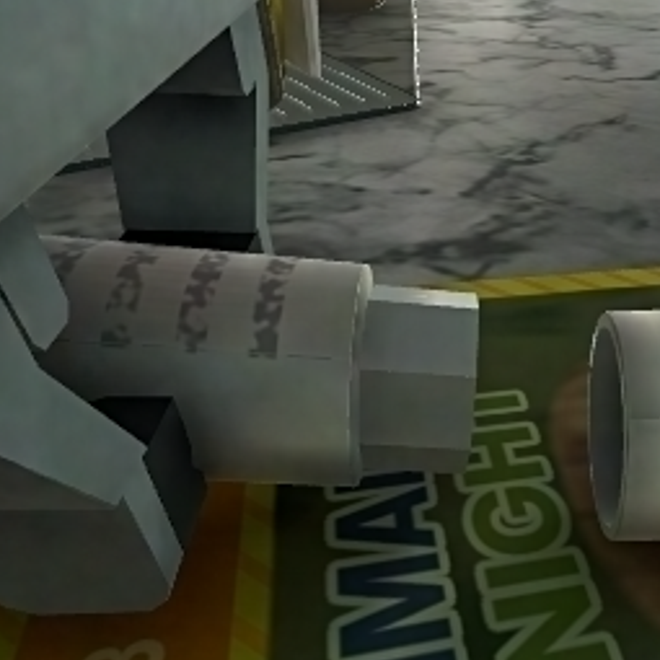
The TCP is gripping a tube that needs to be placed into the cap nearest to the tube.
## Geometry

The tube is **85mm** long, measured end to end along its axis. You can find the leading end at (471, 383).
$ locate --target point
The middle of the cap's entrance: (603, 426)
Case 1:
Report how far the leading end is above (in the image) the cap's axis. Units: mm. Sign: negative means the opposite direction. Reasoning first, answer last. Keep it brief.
Leading end at (471, 383), cap at (603, 426)
Gap along the axis ≈ 16.8 mm
Pushed straight in, it lands at (596, 381)
Its miss has a component of 45.1 px toward the top of the picture
Scale that way ≈ 7.63 px/mm
Offset = 45.1 / 7.63 = 5.9 mm
So: 5.9
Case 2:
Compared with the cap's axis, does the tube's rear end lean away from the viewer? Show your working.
Leading end at (471, 383)
50 mm back along its center line: (62, 356)
If it were straight, that would be at (82, 391)
The difference has a component of 21.6 px toward the viewer
At about 5.03 px/mm, that's 21.6 / 5.03 = 4.3 mm
Its rear end leans asin(4.3 / 50) = 5° that way, so its leading end points away from the viewer
So: No
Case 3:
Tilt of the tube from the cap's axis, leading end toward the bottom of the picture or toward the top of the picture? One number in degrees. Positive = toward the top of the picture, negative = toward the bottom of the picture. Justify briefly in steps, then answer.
Leading end at (471, 383)
50 mm back along its center line: (62, 356)
If it were straight, that would be at (82, 391)
The difference has a component of 33.3 px toward the top of the picture
At about 8.0 px/mm, that's 33.3 / 8.0 = 4.2 mm
Its rear end leans asin(4.2 / 50) = 5° that way, so its leading end points toward the bottom of the picture
So: -5
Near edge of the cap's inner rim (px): (623, 430)
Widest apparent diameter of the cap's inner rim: 199 px
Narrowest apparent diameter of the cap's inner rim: 34 px
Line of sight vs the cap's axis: 80 deg
